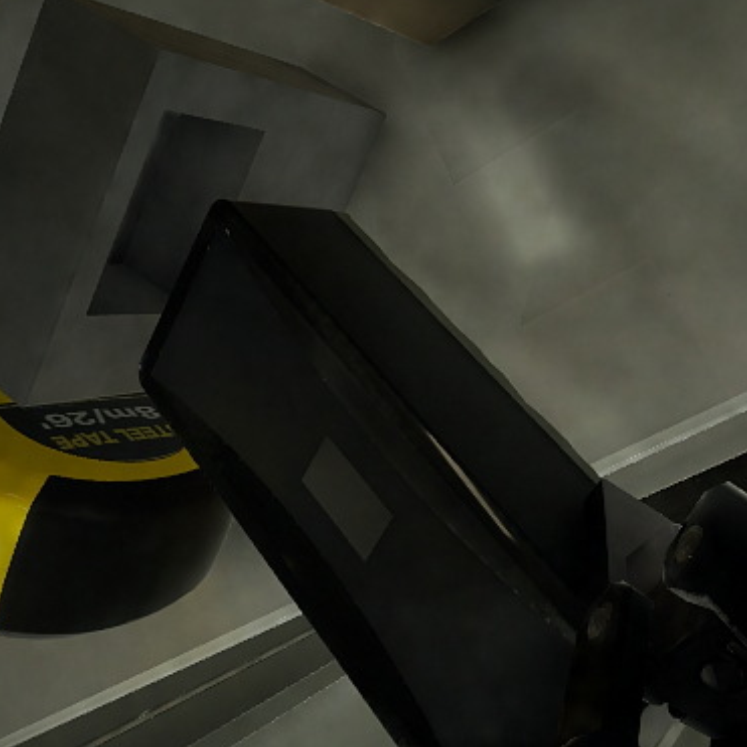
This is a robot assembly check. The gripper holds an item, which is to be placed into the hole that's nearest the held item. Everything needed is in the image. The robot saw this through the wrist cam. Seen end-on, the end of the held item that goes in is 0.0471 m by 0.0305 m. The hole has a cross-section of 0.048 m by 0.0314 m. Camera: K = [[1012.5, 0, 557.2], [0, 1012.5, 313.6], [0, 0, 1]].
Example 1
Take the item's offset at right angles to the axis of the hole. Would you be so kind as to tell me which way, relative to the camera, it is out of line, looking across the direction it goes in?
Toward the camera
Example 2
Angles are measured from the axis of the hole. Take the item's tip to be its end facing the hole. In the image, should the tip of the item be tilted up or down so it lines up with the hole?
down
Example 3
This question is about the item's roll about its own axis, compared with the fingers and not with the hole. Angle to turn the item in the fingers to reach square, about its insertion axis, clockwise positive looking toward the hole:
+8°
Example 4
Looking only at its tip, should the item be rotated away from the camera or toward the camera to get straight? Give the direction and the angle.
Toward the camera, 7°
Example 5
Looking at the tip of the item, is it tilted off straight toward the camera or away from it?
Away
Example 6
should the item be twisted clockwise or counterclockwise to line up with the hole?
clockwise
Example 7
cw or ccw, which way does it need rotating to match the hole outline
cw
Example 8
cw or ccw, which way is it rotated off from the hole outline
ccw
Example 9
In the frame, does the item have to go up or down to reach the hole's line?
It has to go up in the frame.
